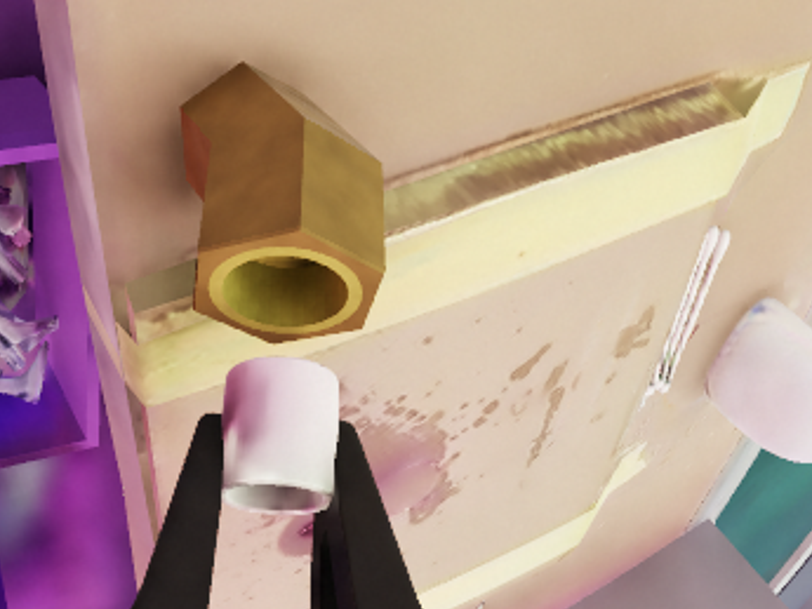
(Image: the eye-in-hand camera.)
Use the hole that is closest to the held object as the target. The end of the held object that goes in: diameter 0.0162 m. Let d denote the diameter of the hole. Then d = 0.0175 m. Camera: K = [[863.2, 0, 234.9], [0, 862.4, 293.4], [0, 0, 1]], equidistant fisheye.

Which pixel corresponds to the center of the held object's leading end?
(282, 379)
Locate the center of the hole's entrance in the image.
(285, 293)
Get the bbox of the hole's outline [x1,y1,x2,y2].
[221, 255, 348, 326]
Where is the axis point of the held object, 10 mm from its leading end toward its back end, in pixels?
(278, 446)
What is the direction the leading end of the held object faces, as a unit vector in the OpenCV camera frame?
[0.07, -0.87, 0.49]
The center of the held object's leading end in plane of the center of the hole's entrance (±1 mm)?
No
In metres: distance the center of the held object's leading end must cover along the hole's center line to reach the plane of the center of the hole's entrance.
0.0088 m
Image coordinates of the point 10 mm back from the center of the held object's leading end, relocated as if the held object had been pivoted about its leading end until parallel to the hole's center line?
(278, 444)
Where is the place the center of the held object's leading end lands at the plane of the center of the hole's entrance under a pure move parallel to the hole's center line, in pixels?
(285, 326)
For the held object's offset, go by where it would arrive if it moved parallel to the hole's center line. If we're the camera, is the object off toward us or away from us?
away from us
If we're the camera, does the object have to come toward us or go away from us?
toward us
